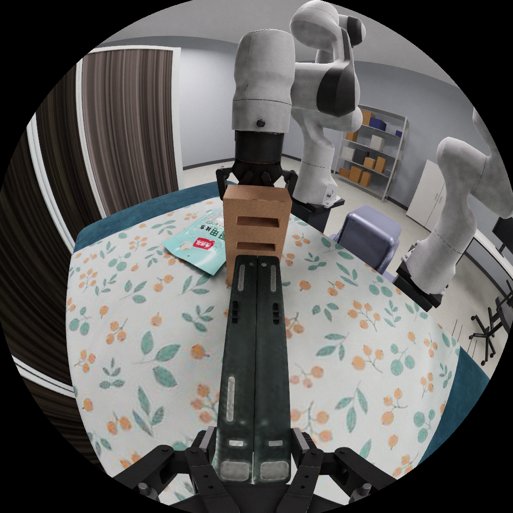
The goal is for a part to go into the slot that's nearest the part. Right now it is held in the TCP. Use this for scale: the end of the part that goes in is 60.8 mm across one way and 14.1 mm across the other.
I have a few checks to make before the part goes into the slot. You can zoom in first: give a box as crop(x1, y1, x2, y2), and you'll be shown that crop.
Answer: crop(160, 150, 420, 410)
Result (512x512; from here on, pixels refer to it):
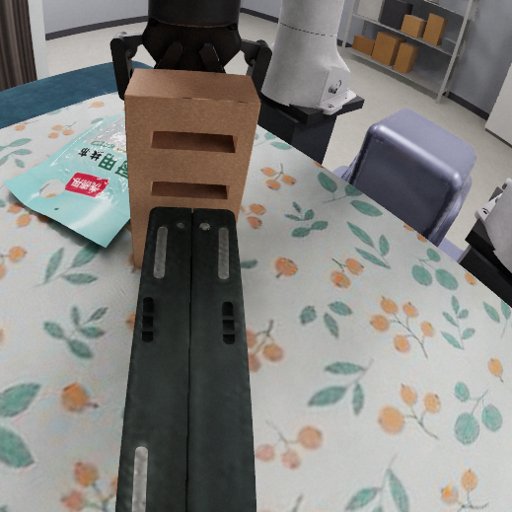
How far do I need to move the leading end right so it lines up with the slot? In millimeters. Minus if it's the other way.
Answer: -1.9
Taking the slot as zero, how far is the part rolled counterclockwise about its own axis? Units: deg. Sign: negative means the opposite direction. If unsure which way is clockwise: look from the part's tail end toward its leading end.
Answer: 1
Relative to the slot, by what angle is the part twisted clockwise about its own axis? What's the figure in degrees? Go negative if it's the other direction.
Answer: -1
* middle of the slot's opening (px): (189, 190)
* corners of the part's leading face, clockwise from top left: (154, 206), (230, 209), (228, 222), (154, 219)
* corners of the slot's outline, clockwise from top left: (150, 180), (229, 185), (227, 199), (150, 195)
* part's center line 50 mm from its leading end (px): (191, 267)
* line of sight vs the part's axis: 43°
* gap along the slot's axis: 25.7 mm
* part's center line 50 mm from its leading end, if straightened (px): (191, 268)
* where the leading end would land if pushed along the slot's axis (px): (192, 192)
